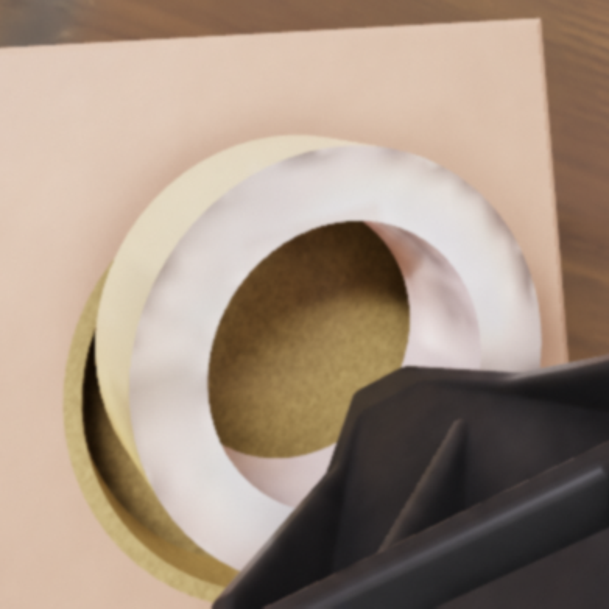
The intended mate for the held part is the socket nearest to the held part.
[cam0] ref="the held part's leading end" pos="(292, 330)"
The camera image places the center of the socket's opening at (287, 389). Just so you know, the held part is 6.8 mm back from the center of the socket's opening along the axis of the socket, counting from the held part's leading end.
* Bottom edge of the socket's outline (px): (287, 590)
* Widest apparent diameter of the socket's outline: 409 px
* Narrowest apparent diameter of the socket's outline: 382 px
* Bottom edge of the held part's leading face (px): (287, 521)
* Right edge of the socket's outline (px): (473, 378)
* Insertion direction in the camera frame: [-0.29, 0.00, 0.96]
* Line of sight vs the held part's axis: 24 deg
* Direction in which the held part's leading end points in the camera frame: [-0.40, -0.08, 0.91]
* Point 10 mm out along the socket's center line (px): (300, 400)
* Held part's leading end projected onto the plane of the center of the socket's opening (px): (284, 325)
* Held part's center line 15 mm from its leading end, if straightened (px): (314, 343)

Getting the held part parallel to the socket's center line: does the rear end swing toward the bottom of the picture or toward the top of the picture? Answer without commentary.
Up

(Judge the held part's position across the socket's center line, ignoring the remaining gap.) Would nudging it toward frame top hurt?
Yes
